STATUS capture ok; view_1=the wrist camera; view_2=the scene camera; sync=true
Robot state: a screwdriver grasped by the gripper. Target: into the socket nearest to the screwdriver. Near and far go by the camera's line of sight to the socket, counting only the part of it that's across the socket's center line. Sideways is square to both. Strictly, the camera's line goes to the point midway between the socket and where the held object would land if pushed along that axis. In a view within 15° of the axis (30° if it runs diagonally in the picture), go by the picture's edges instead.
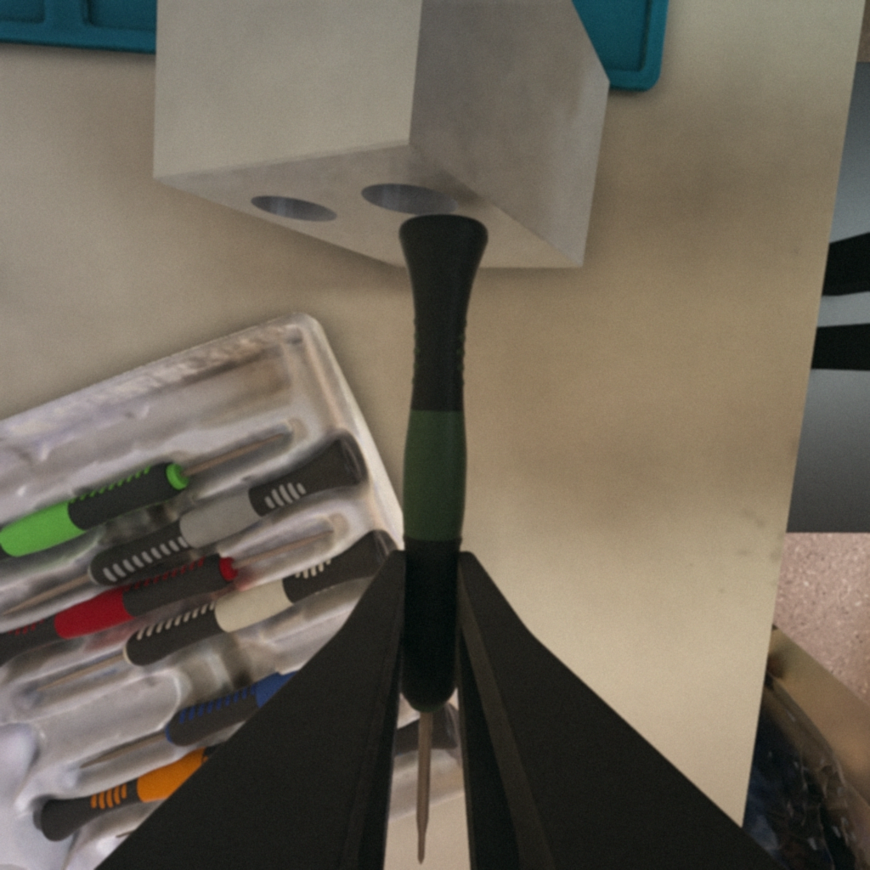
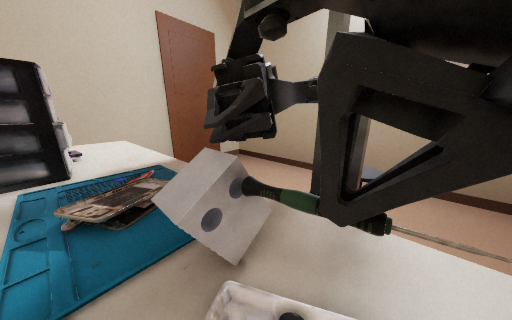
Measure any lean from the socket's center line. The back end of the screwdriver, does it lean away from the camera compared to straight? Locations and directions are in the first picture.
No

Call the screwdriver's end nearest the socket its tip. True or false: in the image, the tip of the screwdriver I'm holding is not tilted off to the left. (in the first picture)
False

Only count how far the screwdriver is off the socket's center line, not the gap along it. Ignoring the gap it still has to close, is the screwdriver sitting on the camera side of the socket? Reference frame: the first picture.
Yes

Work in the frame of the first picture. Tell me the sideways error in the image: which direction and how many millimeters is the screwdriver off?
Right, 7.1 mm
